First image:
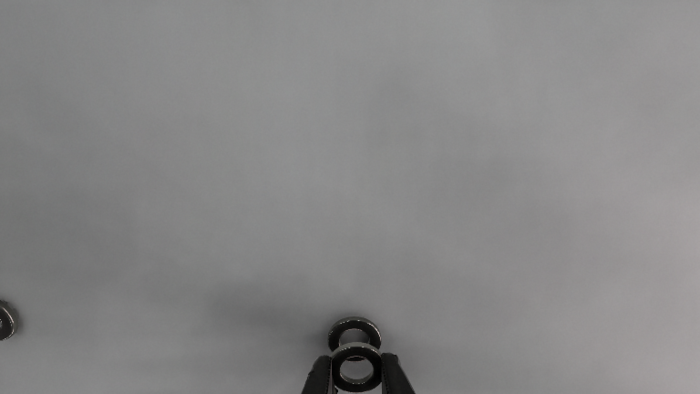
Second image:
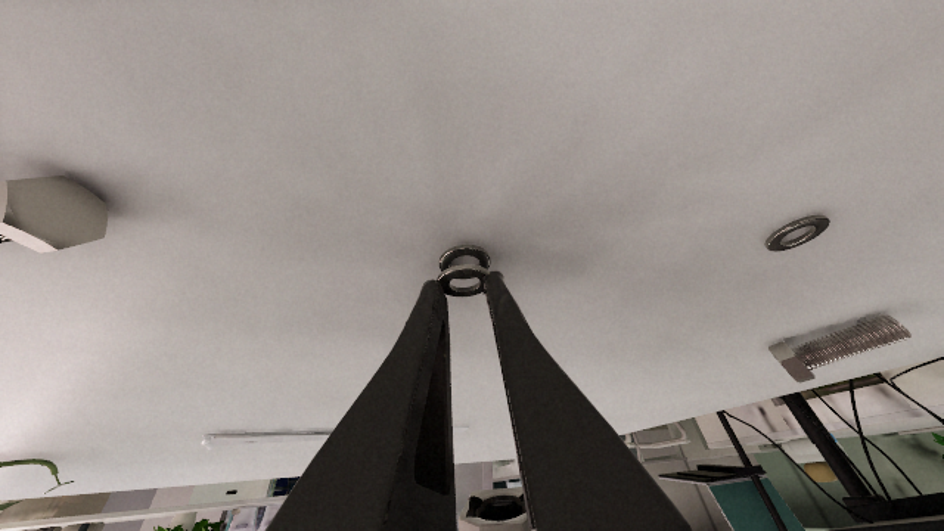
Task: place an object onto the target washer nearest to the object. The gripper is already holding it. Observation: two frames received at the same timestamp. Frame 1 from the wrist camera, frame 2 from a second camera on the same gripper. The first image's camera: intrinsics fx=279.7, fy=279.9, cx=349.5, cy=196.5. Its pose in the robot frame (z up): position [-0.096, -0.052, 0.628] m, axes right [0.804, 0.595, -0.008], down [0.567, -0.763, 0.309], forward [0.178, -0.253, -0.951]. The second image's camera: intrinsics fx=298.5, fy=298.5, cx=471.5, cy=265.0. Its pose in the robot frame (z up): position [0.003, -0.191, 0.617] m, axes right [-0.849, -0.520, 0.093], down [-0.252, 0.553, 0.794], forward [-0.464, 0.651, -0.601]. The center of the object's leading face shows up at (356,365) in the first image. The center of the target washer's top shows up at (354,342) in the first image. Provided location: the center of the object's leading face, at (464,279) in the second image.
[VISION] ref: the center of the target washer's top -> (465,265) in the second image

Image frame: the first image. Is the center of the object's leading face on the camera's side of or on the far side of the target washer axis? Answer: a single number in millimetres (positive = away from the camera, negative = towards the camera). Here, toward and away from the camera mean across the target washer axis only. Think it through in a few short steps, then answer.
The first image: leading end at (356,365), target washer at (354,342)
The second image: leading end at (464,279), target washer at (465,265)
Let g be the gap along the axis, d the offset away from the first image's camera, and s the offset to the right in the first image
s ≈ 0.7 mm
In the first image it looks 7.0 mm out along the axis: 0.71 g + 0.7 d = 7.0
In the second image it looks 5.0 mm out along the axis: 0.8 g - 0.6 d + 0.04 s = 5.0
Solving: g = 7.8 mm, d = 2.1 mm
Answer: 2.1
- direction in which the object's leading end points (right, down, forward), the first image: [0.00, -0.26, 0.97]
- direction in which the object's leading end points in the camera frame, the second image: [-0.09, -0.83, 0.56]
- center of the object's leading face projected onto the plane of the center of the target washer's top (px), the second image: (462,262)
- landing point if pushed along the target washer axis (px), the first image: (356,346)
